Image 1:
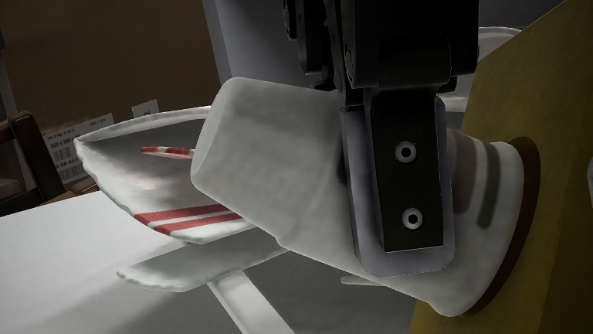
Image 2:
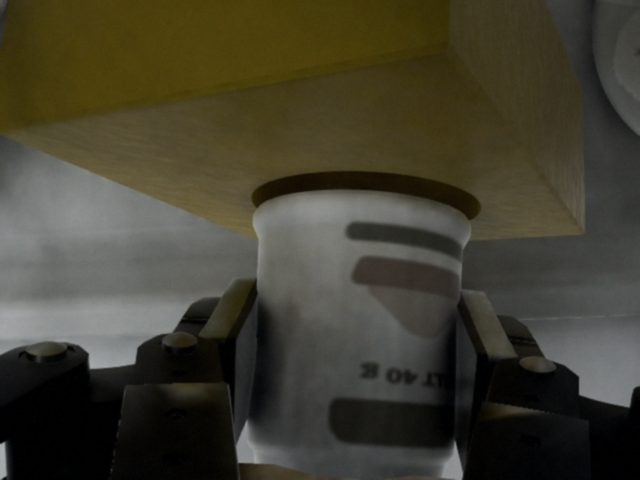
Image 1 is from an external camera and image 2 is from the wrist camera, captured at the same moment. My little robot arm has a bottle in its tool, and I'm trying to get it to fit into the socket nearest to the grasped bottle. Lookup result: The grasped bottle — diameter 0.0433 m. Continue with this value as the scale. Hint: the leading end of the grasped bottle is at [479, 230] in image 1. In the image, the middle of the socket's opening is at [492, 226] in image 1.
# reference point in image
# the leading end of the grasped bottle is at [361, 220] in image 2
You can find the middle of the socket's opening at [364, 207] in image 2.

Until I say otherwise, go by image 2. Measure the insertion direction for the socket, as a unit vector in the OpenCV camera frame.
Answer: [0.06, -0.97, 0.22]
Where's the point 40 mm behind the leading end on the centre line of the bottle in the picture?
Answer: [350, 424]
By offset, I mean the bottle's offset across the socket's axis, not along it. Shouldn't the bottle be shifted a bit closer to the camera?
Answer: Yes
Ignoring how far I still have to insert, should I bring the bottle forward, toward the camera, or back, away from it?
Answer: I should bring it forward.
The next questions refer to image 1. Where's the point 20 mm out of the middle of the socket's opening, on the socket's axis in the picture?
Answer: [416, 197]
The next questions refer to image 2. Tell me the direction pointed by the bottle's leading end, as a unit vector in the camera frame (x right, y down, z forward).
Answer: [0.06, -0.97, 0.23]
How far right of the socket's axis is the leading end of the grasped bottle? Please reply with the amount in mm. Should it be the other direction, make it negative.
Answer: -0.6
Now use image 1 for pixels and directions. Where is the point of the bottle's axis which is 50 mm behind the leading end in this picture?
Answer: [286, 158]
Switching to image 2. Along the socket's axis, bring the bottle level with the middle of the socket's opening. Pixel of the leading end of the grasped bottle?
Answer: [361, 210]
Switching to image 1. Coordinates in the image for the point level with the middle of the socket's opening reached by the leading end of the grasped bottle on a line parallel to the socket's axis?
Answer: [487, 234]
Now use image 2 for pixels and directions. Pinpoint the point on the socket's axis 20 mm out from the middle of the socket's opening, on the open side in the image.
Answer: [360, 307]
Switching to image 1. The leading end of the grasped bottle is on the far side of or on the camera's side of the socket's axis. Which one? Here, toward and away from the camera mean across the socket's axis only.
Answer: Far side
